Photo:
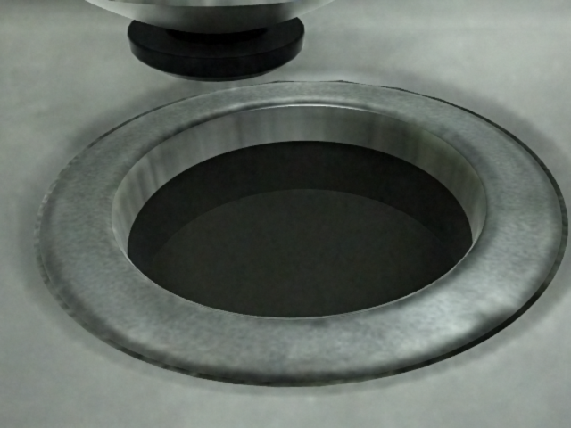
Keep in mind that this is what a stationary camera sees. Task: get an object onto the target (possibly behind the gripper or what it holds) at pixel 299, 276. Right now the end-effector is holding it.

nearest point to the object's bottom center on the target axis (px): (292, 88)

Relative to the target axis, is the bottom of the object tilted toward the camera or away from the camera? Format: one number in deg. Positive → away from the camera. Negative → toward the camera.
1

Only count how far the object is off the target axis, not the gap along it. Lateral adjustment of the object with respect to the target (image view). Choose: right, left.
Right

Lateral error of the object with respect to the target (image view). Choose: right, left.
Left
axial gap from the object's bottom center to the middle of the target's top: 53 mm
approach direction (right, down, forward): [0.04, 0.81, 0.59]
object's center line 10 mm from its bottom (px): (216, 12)

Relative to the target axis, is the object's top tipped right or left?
right

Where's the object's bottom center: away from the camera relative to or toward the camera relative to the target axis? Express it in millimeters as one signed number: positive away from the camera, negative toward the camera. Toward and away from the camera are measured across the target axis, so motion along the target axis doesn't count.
24
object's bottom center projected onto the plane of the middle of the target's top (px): (238, 226)
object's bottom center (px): (218, 53)
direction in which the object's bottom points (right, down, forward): [-0.02, 0.80, 0.60]
